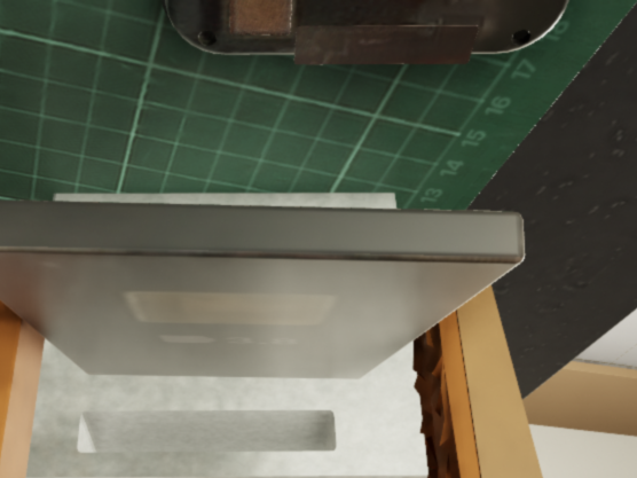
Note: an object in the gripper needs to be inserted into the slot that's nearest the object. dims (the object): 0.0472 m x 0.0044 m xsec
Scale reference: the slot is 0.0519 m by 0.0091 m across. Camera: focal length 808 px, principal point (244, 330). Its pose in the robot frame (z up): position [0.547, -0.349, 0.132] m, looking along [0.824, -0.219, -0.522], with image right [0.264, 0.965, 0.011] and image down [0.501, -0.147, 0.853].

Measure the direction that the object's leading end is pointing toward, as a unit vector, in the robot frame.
[0.89, -0.27, -0.36]
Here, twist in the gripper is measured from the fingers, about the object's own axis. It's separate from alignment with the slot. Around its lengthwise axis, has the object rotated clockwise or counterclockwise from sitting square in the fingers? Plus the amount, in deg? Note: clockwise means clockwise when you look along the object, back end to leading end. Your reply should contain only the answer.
0 degrees
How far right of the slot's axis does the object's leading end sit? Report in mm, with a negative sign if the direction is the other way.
4
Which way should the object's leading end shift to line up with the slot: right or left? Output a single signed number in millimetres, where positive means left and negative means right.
4
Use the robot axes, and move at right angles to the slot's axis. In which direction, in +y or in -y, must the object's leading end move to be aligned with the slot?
-y
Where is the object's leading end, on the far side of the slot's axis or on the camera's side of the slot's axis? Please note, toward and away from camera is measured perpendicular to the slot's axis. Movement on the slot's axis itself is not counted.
camera's side
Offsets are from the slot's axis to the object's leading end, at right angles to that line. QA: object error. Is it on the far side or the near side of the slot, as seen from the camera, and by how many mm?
Near side, 1 mm
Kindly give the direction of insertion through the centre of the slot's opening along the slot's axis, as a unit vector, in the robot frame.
[0.96, -0.27, 0.00]
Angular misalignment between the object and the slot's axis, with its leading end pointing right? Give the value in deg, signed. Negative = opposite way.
0
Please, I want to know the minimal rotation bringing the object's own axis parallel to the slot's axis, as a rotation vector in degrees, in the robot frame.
[-6, -20, 1]
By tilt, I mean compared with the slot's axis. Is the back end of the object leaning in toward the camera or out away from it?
toward
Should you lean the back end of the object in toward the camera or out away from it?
away
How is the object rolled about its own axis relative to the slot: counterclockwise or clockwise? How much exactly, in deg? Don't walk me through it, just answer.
clockwise, 1 degree
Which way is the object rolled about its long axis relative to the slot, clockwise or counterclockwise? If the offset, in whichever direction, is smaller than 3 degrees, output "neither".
neither
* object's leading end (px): (224, 365)
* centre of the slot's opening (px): (207, 430)
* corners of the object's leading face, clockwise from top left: (87, 349), (360, 355), (360, 380), (85, 375)
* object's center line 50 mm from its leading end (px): (228, 301)
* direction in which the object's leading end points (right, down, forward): [-0.03, 0.18, 0.98]
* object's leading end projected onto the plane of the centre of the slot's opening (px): (225, 434)
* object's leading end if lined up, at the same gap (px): (202, 361)
